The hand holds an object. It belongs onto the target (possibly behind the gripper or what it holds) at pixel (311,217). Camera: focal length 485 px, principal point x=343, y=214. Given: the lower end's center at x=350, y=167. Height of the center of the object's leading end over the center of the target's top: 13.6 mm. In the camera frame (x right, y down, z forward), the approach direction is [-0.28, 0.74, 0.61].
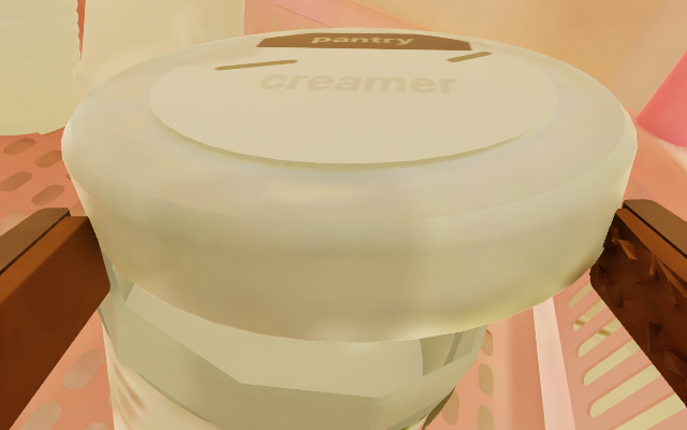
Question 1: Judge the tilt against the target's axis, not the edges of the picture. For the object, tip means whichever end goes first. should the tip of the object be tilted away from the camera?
yes

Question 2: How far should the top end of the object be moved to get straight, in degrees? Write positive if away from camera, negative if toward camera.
-3°

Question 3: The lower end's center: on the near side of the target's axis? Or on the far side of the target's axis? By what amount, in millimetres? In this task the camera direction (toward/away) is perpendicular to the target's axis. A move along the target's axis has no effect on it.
Far side, 1.1 mm

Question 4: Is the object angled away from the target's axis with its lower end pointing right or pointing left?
Right

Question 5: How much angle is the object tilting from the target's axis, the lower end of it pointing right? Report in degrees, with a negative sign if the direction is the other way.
18

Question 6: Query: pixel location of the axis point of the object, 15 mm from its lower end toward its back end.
x=349, y=89

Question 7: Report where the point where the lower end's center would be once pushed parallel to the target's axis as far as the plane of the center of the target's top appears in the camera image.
x=330, y=220
